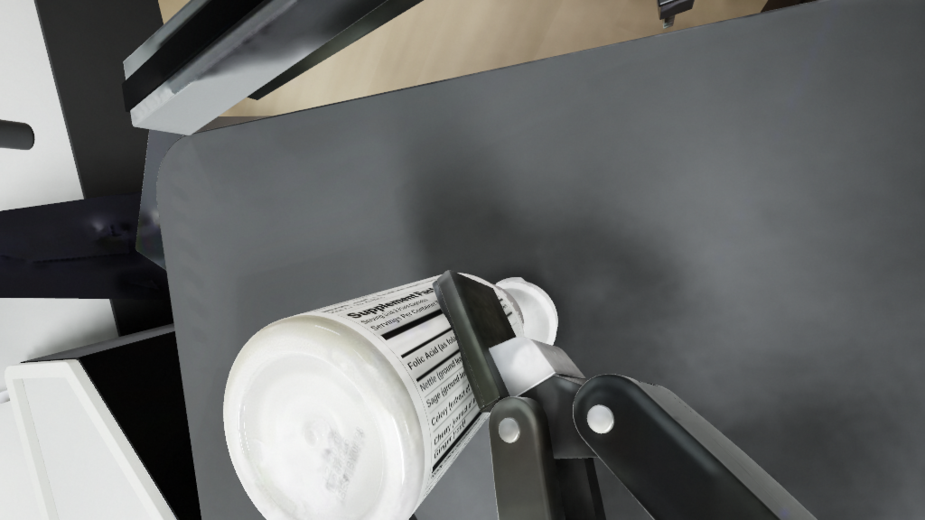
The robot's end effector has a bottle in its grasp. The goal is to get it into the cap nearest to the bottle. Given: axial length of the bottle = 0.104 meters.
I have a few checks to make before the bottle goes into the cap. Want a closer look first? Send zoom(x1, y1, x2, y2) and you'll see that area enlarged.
zoom(220, 110, 630, 520)
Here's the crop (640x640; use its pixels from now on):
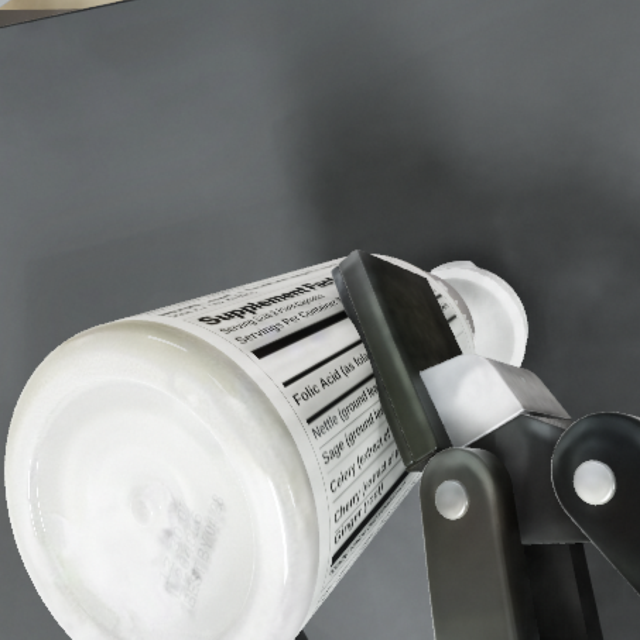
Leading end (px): (412, 333)
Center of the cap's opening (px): (457, 335)
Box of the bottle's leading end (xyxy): [353, 269, 475, 396]
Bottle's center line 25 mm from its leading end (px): (375, 357)
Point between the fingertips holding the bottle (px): (276, 340)
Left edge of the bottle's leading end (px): (353, 326)
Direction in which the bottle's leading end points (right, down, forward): [0.39, -0.09, 0.92]
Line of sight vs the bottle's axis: 24°
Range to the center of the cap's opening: 20.6 cm
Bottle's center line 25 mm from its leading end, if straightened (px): (377, 360)
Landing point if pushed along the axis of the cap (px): (439, 312)
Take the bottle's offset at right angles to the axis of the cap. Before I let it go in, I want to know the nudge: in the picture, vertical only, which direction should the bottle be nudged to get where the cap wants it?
Down
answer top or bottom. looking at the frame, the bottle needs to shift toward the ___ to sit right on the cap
bottom
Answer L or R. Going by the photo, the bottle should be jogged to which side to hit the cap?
R
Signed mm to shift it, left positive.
-6 mm
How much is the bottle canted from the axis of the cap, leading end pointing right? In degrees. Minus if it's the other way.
1
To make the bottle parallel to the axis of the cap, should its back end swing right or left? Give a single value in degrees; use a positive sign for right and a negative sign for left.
1
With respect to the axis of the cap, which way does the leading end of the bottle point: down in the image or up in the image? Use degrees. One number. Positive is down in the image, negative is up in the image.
2
